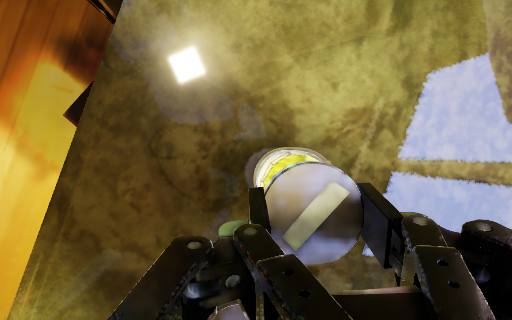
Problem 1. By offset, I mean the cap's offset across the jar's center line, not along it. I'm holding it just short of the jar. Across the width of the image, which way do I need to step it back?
To the left.
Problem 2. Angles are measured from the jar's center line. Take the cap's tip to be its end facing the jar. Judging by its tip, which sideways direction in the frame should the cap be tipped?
Left
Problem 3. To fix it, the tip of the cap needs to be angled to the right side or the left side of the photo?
It needs to be angled to the left side.
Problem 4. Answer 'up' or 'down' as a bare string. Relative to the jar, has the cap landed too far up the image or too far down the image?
down
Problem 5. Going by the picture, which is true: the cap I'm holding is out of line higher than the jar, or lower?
lower
